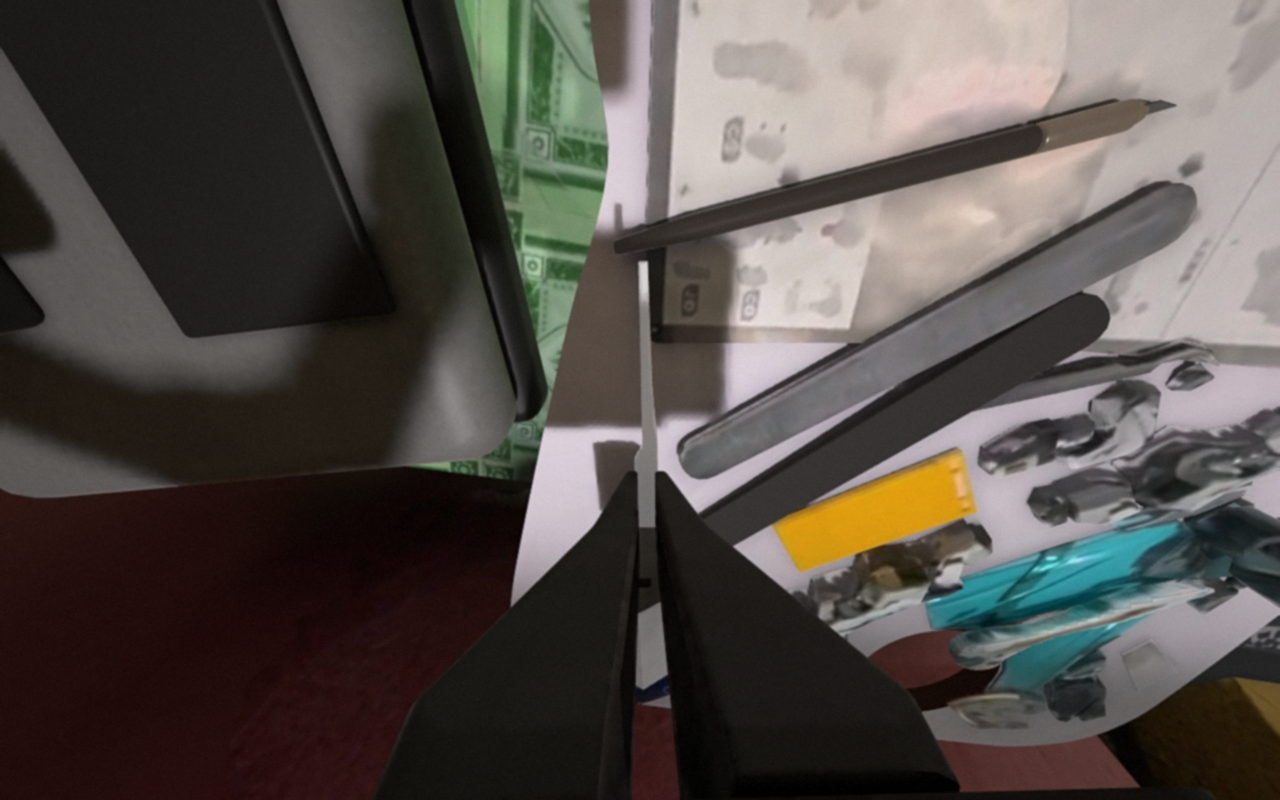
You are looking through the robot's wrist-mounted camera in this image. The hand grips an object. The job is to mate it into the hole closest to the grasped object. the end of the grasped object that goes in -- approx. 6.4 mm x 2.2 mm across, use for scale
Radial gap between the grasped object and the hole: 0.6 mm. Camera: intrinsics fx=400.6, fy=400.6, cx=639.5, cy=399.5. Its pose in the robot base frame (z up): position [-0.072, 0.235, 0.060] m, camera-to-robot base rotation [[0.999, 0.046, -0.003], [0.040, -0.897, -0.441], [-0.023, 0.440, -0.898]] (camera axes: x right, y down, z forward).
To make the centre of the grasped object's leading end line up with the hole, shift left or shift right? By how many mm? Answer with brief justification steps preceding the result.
Leading end at x=647, y=526, hole at x=638, y=583
Gap along the axis ≈ 22.7 mm
Pushed straight in, it lands at x=649, y=582
Its miss has a component of 11.0 px right
Scale that way ≈ 3.24 px/mm
Offset = 11.0 / 3.24 = 3.4 mm
Answer: Left, 3.4 mm
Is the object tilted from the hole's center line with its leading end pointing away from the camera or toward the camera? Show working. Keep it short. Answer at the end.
Leading end at x=647, y=526
50 mm back along its center line: x=641, y=352
If it were straight, that would be at x=639, y=360
The difference has a component of 10.5 px away from the camera
At about 1.44 px/mm, that's 10.5 / 1.44 = 7.3 mm
Its rear end leans asin(7.3 / 50) = 8° that way, so its leading end points toward the camera
Answer: Toward
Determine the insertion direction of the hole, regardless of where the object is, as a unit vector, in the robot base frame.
[0.08, -1.00, 0.00]
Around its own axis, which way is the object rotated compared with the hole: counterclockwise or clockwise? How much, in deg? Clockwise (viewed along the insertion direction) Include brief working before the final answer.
Across its leading end, its midline runs from x=636, y=526 to x=658, y=526
Matched to the hole, that would run from x=636, y=526 to x=658, y=526
So it's rolled about 0°
Answer: 0 degrees
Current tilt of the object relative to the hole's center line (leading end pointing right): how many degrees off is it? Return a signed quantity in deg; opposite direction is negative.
-1
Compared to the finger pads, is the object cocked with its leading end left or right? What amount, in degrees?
Right, 1 degree
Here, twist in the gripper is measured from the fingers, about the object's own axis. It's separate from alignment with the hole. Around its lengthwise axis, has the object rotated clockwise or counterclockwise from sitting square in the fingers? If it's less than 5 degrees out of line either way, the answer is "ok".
ok
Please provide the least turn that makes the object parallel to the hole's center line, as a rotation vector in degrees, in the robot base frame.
[8, 1, 0]
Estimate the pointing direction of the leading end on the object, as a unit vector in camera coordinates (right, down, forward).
[0.03, 0.95, 0.30]
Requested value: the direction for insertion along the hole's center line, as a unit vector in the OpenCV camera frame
[0.04, 0.90, 0.44]
